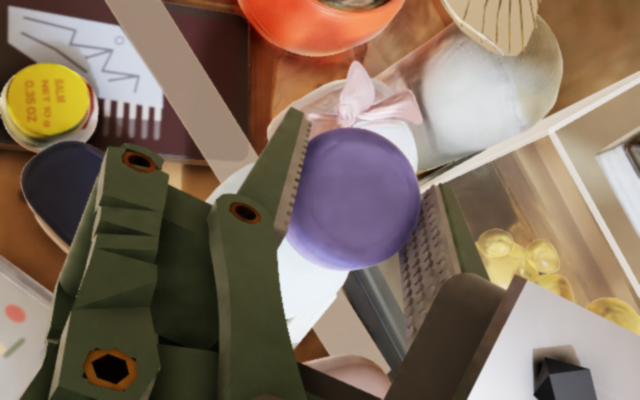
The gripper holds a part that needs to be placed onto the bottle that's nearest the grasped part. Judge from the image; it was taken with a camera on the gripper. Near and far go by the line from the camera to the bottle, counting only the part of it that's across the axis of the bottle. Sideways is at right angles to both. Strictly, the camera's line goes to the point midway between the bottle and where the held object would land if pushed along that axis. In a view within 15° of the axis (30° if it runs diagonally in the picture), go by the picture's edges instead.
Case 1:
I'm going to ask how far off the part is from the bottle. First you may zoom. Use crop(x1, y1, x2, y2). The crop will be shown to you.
crop(210, 120, 440, 350)
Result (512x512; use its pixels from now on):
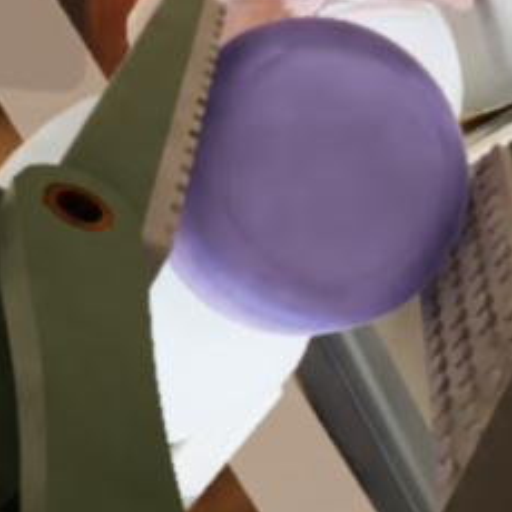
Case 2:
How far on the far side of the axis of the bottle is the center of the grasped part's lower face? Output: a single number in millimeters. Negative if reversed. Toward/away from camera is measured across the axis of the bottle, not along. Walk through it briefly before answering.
Leading end at (292, 185), bottle at (243, 210)
Gap along the axis ≈ 28.8 mm
Pushed straight on, it lands at (223, 224)
Its miss has a component of 24.6 px toward the camera
Scale that way ≈ 5.74 px/mm
Offset = 24.6 / 5.74 = 4.3 mm
Answer: -4.3
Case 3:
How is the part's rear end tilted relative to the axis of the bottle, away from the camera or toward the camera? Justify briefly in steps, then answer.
Leading end at (292, 185)
10 mm back along its center line: (313, 173)
If it were straight, that would be at (320, 169)
The difference has a component of 7.8 px toward the camera
At about 6.67 px/mm, that's 7.8 / 6.67 = 1.2 mm
Its rear end leans asin(1.2 / 10) = 7° that way, so its leading end points away from the camera
Answer: toward
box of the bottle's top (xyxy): [129, 98, 350, 328]
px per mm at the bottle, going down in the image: 6.2
